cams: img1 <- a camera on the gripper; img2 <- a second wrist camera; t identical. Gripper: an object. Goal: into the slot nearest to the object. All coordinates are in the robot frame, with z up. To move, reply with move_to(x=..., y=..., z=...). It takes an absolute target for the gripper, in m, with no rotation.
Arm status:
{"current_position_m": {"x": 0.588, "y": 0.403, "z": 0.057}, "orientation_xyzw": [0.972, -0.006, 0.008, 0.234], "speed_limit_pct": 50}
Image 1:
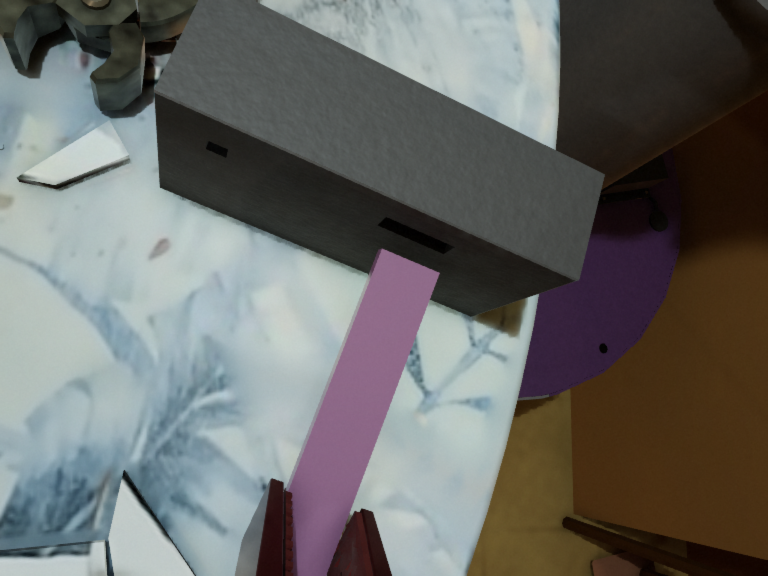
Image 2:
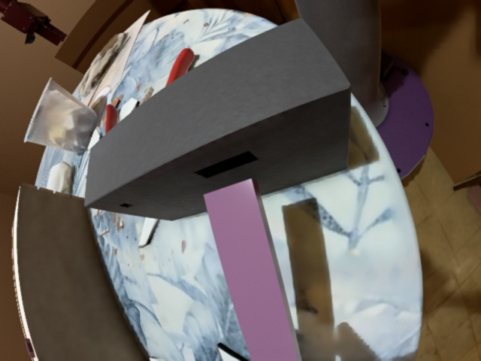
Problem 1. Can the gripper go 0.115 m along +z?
move_to(x=0.588, y=0.403, z=0.172)
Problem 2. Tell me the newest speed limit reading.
50%
